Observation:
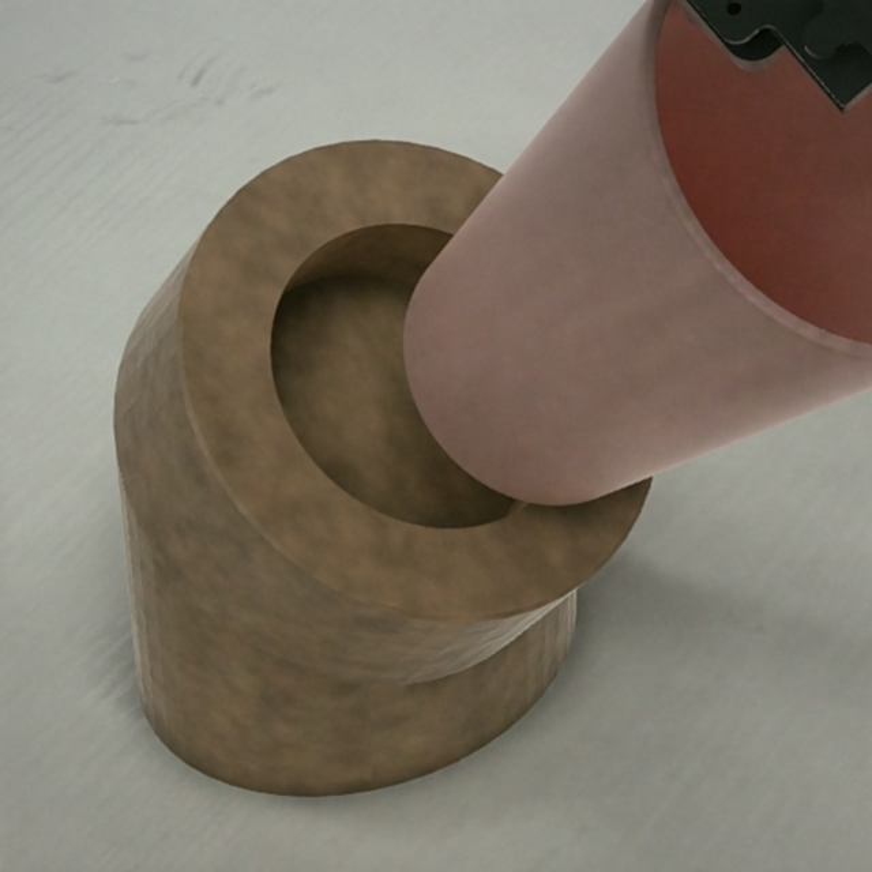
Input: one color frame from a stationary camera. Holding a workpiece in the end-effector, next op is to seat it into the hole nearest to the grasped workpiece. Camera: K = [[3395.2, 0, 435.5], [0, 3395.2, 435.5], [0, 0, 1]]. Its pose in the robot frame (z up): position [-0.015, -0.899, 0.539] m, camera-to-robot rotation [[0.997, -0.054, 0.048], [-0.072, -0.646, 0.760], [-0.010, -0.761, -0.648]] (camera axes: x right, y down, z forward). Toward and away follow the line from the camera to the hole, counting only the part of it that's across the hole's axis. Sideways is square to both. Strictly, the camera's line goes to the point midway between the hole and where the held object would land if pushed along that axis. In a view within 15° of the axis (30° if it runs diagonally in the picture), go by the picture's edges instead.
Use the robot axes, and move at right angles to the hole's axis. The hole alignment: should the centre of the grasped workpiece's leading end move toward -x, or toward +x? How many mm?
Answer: -x, 21 mm

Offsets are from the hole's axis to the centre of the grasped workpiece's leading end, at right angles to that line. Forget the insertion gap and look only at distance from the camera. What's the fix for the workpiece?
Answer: Move it toward the camera.

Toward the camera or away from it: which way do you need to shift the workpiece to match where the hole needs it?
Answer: Toward

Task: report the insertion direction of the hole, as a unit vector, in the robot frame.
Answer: [-0.37, 0.43, -0.83]

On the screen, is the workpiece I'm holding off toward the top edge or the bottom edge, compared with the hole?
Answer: bottom

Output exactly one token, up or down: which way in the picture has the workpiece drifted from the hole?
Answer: down

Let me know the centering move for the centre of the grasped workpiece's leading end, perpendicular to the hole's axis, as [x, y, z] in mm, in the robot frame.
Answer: [-20.8, -5.2, 6.6]
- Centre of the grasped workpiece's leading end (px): (531, 369)
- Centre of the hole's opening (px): (425, 373)
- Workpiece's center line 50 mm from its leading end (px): (646, 284)
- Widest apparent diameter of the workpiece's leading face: 289 px
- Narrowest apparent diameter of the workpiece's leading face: 237 px
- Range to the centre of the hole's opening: 70.5 cm
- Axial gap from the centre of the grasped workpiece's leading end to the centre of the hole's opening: 4 mm
